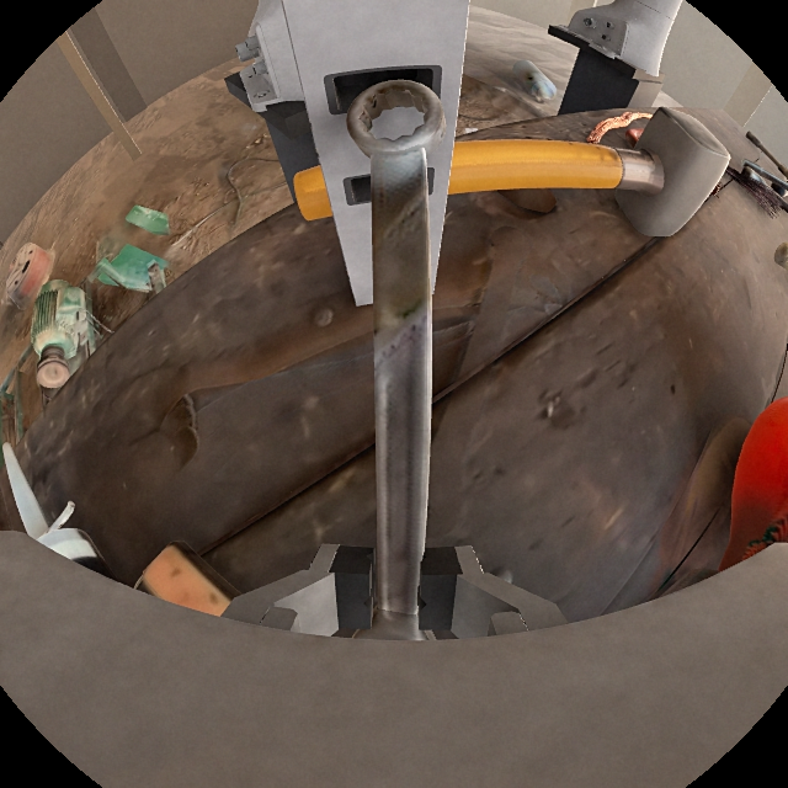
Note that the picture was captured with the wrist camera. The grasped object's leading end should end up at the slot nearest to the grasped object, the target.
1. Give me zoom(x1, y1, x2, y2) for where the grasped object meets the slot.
zoom(240, 0, 680, 440)
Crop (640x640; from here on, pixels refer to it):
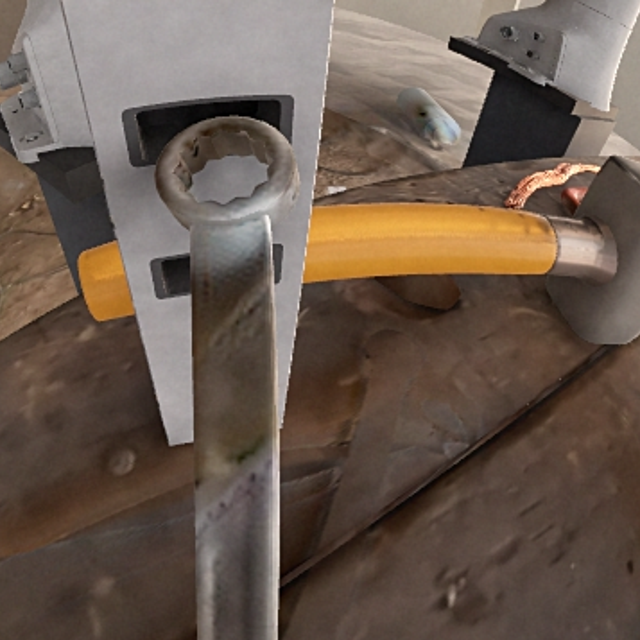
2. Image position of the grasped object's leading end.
[225, 128]
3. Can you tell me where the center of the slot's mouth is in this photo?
[210, 128]
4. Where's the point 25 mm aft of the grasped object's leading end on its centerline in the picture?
[225, 249]
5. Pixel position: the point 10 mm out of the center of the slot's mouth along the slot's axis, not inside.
[219, 149]
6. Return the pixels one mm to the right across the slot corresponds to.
5.7
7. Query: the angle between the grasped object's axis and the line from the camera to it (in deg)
50 deg
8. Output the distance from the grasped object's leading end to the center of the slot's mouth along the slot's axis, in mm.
4.5 mm
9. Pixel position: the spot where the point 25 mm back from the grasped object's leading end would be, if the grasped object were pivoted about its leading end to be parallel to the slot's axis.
[257, 196]
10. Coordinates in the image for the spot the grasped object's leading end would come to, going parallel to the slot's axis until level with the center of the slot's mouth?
[220, 119]
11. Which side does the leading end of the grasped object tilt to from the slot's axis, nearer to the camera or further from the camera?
nearer
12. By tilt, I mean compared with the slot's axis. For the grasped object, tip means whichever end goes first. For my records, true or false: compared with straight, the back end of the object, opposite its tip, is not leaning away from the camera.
False
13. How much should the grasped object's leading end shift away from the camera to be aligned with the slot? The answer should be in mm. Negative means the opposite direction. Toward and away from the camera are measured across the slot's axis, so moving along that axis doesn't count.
1.0
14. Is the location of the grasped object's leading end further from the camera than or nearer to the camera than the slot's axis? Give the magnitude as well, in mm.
nearer, 1.0 mm
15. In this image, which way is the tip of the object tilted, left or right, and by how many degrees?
Right, 17 degrees
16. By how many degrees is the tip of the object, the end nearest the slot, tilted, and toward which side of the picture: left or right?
17° to the right
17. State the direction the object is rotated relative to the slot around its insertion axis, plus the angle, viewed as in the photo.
counterclockwise, 15°
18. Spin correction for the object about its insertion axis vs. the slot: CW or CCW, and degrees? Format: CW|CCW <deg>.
CW 15
